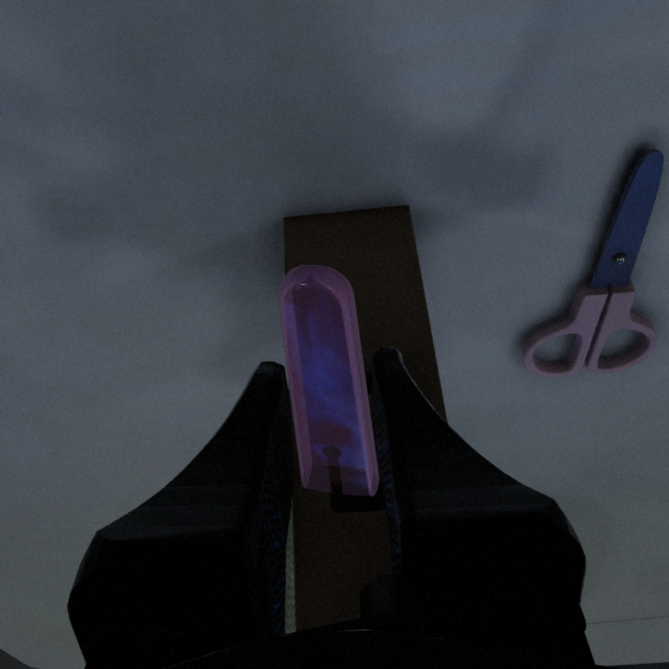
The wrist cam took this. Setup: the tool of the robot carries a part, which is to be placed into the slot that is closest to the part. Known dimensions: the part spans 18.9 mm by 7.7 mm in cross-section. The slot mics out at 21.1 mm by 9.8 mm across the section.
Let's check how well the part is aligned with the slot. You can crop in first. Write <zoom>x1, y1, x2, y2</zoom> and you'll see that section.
<zoom>140, 270, 470, 600</zoom>
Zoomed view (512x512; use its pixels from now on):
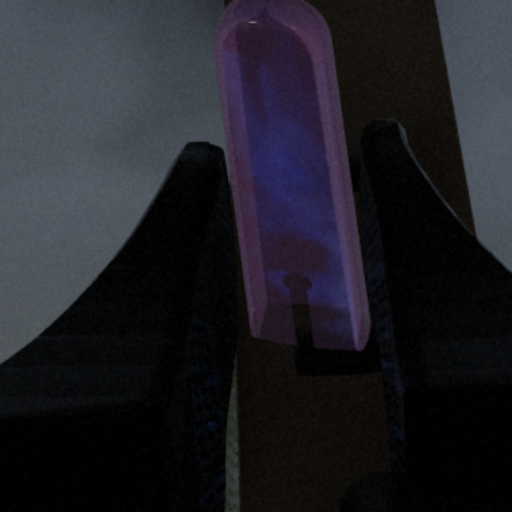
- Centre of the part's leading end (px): (310, 325)
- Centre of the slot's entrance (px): (359, 345)
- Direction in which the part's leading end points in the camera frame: [0.08, 0.69, 0.72]
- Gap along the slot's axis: 2.5 mm
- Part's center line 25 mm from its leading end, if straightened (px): (298, 245)
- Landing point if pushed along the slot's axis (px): (311, 333)
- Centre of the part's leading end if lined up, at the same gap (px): (358, 337)
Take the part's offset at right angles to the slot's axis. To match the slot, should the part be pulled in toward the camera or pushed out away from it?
Pulled in
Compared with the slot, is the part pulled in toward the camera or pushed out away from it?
Pushed out
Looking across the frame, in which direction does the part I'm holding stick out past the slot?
To the left.
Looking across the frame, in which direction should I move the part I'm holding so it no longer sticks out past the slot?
To the right.
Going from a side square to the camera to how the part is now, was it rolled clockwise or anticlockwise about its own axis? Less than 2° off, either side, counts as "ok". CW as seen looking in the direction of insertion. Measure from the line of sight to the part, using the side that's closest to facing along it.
Clockwise
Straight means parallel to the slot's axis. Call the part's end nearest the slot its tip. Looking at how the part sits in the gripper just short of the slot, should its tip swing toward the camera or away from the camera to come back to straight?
Its tip should swing 6° away from the camera.
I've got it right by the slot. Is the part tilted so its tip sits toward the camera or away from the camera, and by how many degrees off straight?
Tip toward the camera, 6°
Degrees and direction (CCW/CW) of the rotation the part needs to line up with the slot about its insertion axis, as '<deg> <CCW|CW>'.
14 CCW
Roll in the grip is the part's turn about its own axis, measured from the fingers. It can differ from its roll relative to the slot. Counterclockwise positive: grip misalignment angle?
-13°
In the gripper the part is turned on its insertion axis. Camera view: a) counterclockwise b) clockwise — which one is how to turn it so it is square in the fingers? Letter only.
a
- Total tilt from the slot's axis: 6°
